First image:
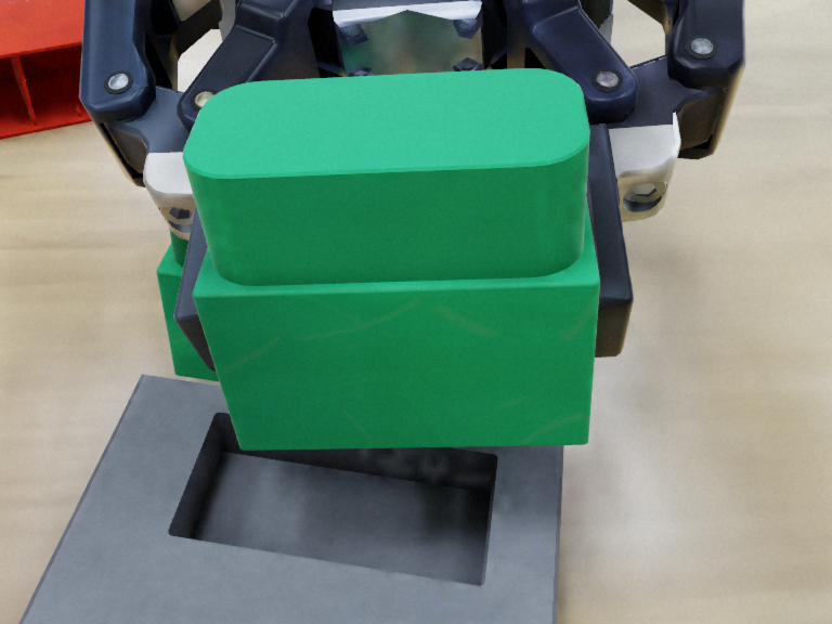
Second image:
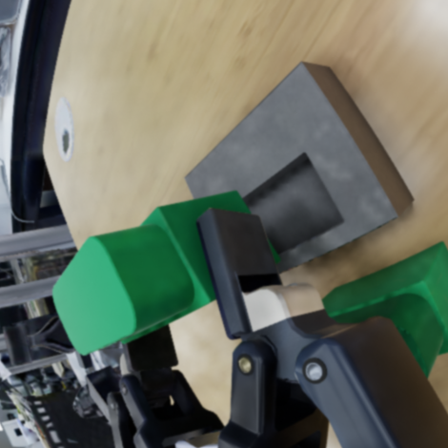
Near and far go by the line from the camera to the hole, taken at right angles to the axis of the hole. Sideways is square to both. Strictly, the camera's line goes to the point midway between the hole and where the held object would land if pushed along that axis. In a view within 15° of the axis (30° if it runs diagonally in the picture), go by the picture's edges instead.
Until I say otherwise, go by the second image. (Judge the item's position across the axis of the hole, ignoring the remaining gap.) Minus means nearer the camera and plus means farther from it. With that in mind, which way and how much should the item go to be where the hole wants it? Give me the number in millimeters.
-13.2 mm
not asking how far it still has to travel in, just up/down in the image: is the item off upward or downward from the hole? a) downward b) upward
a
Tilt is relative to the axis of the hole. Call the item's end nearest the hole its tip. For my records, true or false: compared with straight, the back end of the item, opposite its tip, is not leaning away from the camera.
True
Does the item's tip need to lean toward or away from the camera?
It needs to lean toward the camera.
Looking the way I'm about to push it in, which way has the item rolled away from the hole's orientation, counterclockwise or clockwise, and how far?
Counterclockwise, 6°.
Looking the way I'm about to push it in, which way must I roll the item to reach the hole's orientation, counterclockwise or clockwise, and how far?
Clockwise, 6°.
